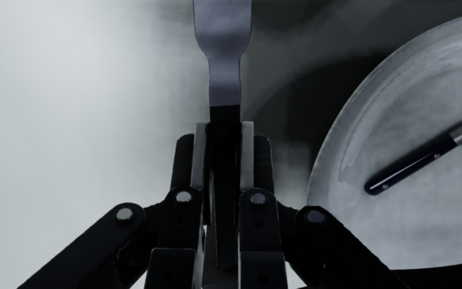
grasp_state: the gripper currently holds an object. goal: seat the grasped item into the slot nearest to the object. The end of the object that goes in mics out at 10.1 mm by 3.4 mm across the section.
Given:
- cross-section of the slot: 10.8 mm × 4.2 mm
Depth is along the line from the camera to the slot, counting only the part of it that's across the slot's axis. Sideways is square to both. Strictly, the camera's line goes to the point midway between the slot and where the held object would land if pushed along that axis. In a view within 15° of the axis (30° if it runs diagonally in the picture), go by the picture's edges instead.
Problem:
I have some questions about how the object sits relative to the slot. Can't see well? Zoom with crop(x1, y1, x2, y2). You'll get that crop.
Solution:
crop(170, 189, 270, 289)
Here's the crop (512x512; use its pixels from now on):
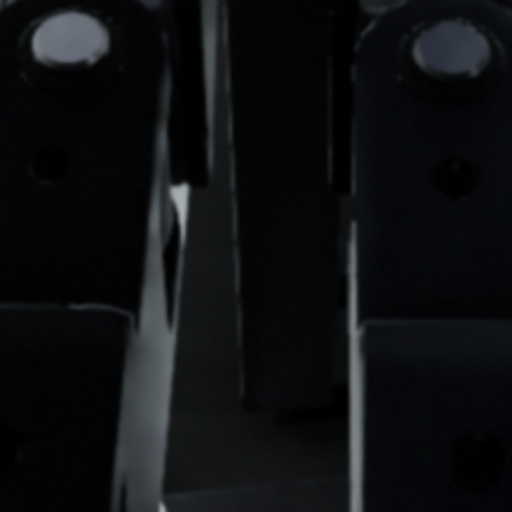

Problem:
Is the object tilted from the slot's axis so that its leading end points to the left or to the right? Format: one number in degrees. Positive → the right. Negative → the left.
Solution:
-13.8

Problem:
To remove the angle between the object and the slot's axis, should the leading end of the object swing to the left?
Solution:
no

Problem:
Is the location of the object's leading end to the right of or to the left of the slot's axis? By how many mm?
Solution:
left, 4 mm

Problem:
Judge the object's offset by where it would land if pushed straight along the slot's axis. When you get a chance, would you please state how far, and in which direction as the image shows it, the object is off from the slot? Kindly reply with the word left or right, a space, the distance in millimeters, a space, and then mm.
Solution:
left 4 mm

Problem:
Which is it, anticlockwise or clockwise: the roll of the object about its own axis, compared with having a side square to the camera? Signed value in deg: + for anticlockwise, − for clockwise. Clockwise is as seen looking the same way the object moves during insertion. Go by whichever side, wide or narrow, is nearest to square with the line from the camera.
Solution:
4.8

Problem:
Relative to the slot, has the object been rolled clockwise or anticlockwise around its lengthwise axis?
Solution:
anticlockwise

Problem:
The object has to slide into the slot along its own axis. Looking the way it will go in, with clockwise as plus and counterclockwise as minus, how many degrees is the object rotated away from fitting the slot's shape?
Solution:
-7.6°

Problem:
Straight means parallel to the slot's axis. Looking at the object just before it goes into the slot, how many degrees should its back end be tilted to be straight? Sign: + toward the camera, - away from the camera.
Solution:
-6.0°

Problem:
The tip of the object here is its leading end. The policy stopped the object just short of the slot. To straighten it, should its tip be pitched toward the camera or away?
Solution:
Its tip should be pitched toward the camera.

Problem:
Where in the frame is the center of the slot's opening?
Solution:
(323, 403)

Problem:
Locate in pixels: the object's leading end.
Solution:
(287, 405)

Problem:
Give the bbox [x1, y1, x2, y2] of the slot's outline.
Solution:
[275, 380, 371, 425]

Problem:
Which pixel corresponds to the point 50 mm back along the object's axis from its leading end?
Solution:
(285, 113)

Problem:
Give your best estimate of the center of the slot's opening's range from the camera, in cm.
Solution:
24.6 cm

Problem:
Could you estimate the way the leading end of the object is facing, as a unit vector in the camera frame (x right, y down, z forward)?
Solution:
[0.00, 0.75, 0.67]

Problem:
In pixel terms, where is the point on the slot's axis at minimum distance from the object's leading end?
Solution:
(320, 395)

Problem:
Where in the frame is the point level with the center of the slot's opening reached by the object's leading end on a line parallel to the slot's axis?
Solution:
(291, 413)
